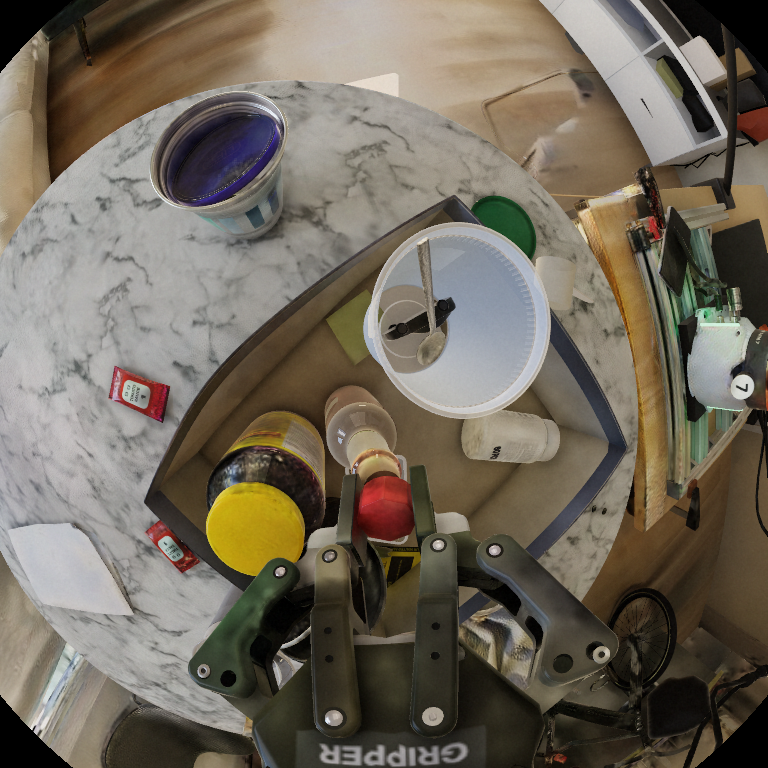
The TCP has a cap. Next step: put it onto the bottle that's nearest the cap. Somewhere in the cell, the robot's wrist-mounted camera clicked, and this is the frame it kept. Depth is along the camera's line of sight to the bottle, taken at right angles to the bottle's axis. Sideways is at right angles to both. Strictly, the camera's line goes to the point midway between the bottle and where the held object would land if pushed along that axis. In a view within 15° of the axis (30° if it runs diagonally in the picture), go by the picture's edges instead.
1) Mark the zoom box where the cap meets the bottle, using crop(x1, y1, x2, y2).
crop(330, 450, 430, 550)
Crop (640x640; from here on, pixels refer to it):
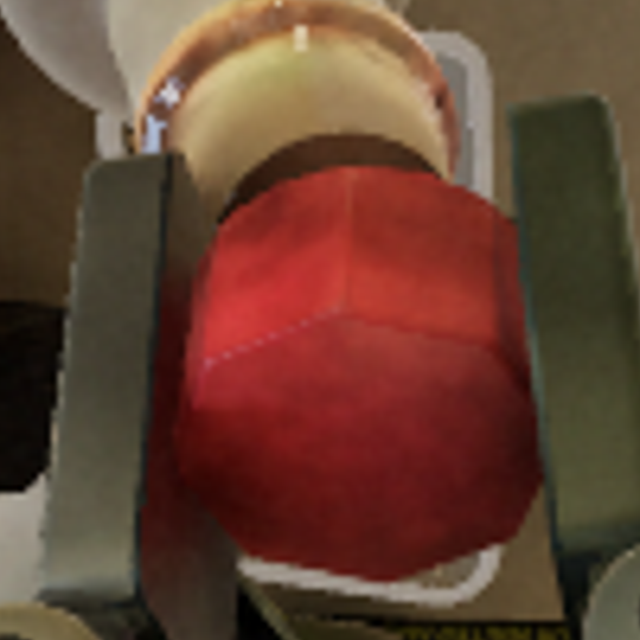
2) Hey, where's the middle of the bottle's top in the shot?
(338, 246)
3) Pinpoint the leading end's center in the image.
(370, 307)
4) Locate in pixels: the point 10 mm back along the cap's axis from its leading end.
(367, 408)
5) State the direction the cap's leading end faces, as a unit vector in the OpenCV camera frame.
[0.03, -0.38, 0.93]
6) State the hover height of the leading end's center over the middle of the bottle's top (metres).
0.0096
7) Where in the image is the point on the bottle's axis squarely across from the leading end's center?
(362, 304)
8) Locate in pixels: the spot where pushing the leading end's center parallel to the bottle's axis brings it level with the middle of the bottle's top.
(345, 249)
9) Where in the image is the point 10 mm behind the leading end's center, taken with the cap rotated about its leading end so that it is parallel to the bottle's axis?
(399, 374)
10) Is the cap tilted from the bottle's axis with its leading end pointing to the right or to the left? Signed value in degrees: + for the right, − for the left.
16
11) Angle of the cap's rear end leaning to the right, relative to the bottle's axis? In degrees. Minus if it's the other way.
-16
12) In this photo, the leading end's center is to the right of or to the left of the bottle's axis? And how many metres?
0.0004 m right
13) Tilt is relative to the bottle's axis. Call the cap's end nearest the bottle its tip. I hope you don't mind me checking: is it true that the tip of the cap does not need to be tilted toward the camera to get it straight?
Yes
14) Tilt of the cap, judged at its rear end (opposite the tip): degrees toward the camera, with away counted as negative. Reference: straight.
-10°
